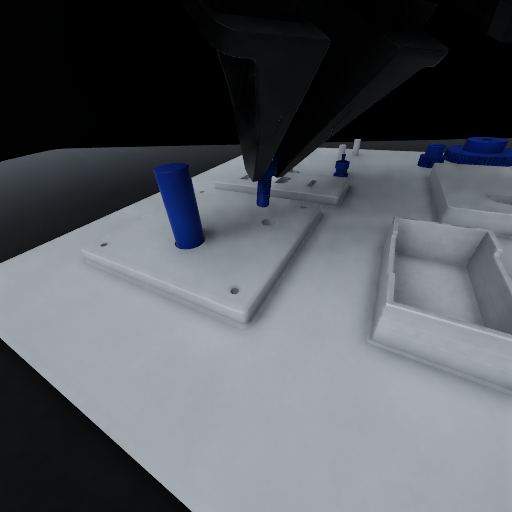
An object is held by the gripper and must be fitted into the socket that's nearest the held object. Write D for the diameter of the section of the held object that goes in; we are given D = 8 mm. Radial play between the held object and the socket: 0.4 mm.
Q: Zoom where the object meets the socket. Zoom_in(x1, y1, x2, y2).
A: zoom_in(230, 150, 330, 250)
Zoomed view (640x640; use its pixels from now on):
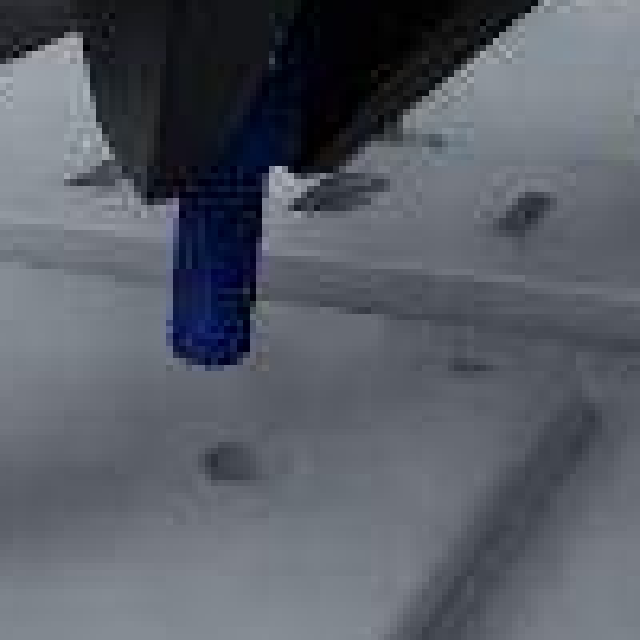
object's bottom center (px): (208, 345)
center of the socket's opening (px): (248, 460)
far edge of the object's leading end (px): (209, 325)
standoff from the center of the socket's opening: 10.0 mm
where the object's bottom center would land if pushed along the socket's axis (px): (212, 438)
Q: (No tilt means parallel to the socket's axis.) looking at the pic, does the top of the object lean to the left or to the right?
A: right
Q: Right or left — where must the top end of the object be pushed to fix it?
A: It must be pushed to the left.
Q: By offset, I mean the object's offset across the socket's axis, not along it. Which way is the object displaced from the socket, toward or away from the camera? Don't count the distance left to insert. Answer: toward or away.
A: away
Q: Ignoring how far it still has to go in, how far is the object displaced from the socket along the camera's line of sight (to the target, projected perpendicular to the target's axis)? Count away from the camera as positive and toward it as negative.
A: +5.2 mm
